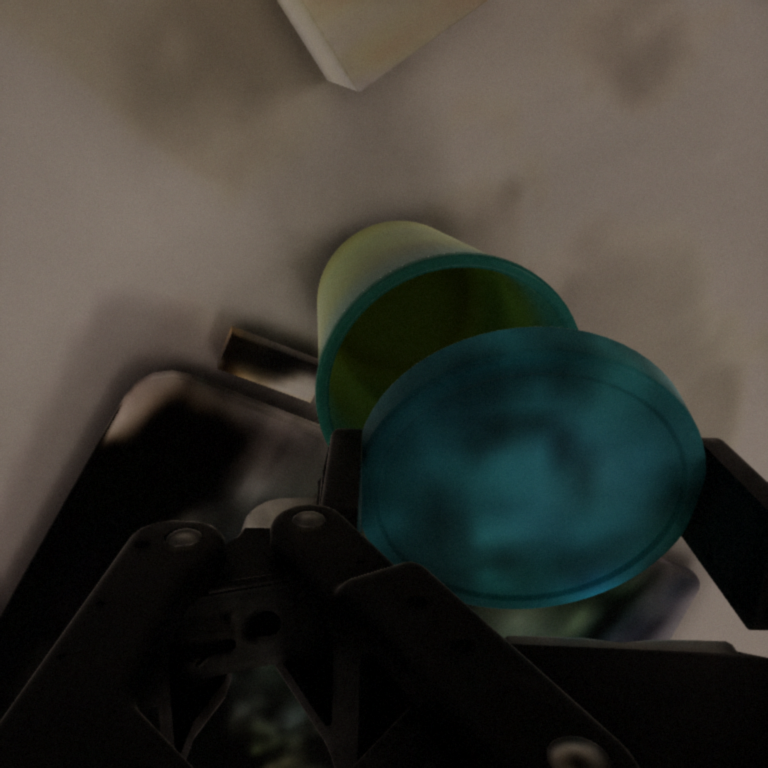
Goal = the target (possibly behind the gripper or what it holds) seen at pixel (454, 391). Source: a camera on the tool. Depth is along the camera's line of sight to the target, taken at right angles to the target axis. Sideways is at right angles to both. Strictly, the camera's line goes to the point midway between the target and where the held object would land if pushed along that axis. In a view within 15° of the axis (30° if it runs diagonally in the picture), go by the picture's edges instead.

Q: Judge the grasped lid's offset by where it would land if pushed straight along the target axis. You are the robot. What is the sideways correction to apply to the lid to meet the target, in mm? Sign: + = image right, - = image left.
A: -3 mm
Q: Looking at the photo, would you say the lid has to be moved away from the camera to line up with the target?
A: No
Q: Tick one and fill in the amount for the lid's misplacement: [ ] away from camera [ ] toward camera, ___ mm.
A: Away from camera, 12 mm
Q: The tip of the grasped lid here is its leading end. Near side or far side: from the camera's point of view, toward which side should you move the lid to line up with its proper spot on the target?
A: Near side
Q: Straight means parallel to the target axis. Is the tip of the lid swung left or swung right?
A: It's swung right.
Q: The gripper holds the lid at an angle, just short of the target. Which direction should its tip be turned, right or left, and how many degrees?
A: Left, 15.1 degrees
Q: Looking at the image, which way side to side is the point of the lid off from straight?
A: Right
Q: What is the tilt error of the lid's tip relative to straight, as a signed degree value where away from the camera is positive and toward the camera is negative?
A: -3.5°
